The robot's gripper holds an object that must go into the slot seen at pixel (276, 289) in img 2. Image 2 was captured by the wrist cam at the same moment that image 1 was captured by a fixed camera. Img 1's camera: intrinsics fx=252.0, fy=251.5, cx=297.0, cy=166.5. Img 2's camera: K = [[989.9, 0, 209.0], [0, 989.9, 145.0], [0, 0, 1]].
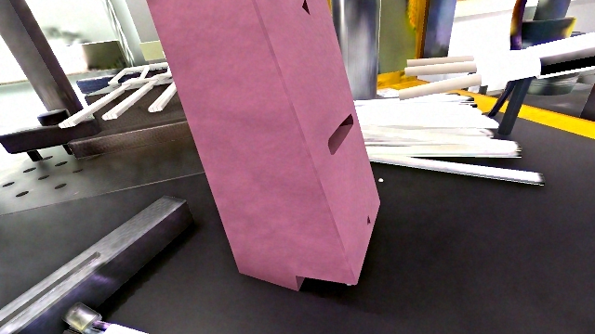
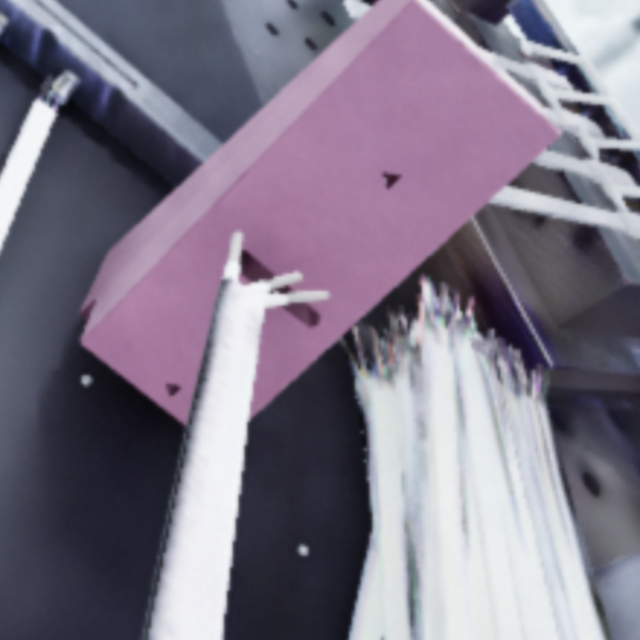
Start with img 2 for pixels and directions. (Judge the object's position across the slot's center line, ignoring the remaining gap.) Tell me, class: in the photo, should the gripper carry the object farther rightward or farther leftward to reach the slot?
It should carry it farther leftward.
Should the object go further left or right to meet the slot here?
left
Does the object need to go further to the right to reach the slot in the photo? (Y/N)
N
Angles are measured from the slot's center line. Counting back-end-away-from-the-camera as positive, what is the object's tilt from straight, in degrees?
2 degrees
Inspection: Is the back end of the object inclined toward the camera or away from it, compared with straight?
The back end is inclined 2° away from the camera.
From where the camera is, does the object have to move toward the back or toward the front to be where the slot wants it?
back
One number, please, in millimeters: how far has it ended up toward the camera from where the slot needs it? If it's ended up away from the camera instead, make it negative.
+16.5 mm
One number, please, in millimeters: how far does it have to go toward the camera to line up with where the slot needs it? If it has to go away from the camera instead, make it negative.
-16.5 mm
